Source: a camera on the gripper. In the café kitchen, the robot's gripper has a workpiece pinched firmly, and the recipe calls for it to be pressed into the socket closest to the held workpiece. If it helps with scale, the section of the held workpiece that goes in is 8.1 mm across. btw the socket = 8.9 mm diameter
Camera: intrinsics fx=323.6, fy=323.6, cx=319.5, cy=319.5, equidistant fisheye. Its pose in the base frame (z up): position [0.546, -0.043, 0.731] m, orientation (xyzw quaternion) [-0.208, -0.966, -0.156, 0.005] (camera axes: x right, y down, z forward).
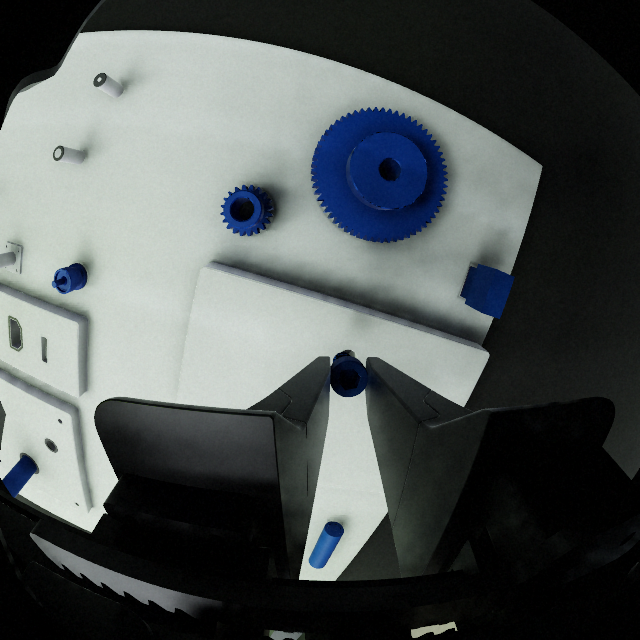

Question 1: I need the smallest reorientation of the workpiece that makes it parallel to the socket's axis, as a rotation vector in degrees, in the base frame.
[-13, 2, 0]
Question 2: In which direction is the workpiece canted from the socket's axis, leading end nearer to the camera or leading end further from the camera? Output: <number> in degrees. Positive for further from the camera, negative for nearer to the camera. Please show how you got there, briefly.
If it were straight, the workpiece would be seen about 26° from end-on
It's seen about 13° from end-on
Its tail end leans 26 - 13 = 13° nearer to the camera, so its leading end points further from the camera
=> 13
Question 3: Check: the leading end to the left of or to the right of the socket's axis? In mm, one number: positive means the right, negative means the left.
-2.5
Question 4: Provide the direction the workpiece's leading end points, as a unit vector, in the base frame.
[0.03, 0.23, -0.97]
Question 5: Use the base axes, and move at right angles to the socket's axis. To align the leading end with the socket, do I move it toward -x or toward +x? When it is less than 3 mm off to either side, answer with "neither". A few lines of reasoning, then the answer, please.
Move to the right ≈ 2.5 mm, along [-1.00, 0.08, 0.00]
Move further from the camera ≈ 7.3 mm, along [0.08, 1.00, 0.00]
x: 2.5 × -1.0 + 7.3 × 0.08 = -1.9 mm
=> neither
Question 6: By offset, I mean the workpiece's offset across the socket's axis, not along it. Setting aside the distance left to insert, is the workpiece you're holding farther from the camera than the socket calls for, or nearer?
Nearer
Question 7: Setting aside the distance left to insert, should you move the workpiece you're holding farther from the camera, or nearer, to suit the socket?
Farther
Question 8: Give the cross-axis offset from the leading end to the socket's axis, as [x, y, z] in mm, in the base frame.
[-1.9, 7.5, 0.0]
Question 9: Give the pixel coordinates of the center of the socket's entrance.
(347, 358)
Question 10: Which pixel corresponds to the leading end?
(342, 361)
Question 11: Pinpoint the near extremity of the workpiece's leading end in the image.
(339, 352)
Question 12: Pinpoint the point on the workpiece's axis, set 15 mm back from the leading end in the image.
(345, 369)
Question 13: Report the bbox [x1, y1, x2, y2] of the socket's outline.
[338, 349, 357, 367]
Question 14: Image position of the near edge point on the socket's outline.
(344, 350)
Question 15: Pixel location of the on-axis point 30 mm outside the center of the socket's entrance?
(359, 390)
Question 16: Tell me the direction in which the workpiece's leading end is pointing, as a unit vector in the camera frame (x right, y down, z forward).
[-0.01, -0.08, 1.00]
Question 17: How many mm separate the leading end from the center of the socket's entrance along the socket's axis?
15.8 mm
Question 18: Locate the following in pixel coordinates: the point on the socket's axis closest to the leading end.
(353, 374)
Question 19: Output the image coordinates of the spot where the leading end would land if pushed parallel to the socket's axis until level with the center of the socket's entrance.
(337, 346)
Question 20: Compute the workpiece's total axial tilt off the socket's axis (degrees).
13
